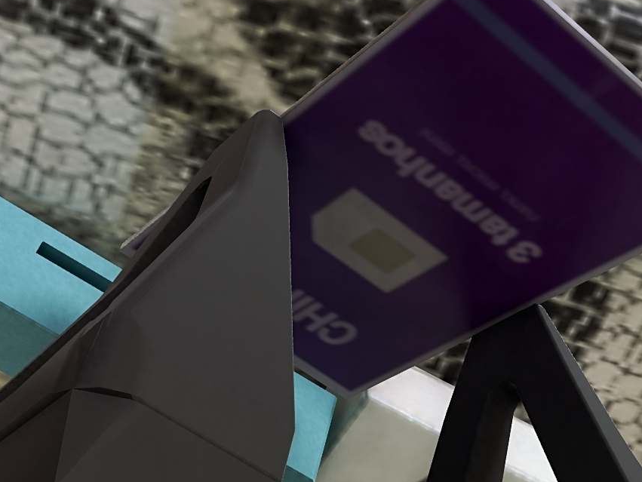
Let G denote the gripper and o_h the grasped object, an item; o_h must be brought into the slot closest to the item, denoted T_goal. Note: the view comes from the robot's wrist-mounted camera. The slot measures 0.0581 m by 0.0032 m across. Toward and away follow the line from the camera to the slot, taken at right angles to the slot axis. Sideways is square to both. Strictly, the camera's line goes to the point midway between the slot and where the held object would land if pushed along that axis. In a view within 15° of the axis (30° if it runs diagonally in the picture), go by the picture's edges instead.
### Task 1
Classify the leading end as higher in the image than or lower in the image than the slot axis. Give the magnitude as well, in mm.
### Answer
10.8 mm lower

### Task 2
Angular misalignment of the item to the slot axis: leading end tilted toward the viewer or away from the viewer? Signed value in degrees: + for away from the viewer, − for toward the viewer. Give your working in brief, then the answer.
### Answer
If it were straight, the item would be seen about 37° from end-on
It's seen about 44° from end-on
Its back end leans 44 - 37 = 7° away from the viewer, so its leading end points toward the viewer
Answer: -7

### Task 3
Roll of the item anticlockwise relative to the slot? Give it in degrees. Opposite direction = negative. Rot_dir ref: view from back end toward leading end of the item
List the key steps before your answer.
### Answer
Across its leading end, its midline runs from [120, 247] to [347, 395]
Matched to the slot, that would run from [122, 241] to [346, 401]
So it's rolled about 3° anticlockwise
Answer: 3

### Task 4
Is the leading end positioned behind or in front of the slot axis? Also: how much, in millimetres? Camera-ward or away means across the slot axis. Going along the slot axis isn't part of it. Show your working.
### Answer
Leading end at [239, 324], slot at [162, 319]
Gap along the axis ≈ 16.3 mm
Pushed straight in, it lands at [201, 355]
Its miss has a component of 7.2 px away from the viewer
Scale that way ≈ 4.11 px/mm
Offset = 7.2 / 4.11 = 1.8 mm
Answer: 1.8 mm behind

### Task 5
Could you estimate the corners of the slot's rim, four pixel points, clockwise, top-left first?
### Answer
[42, 240], [280, 381], [276, 393], [35, 252]

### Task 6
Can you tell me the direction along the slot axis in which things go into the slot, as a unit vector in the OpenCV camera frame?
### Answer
[-0.50, 0.52, 0.70]

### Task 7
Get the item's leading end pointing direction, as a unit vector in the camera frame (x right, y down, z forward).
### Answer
[-0.61, 0.49, 0.62]

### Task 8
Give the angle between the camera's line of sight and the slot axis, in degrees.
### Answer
34

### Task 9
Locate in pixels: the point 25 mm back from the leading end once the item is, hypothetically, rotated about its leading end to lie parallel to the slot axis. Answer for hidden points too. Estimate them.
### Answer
[305, 270]

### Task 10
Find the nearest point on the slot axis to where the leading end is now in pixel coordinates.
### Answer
[197, 286]
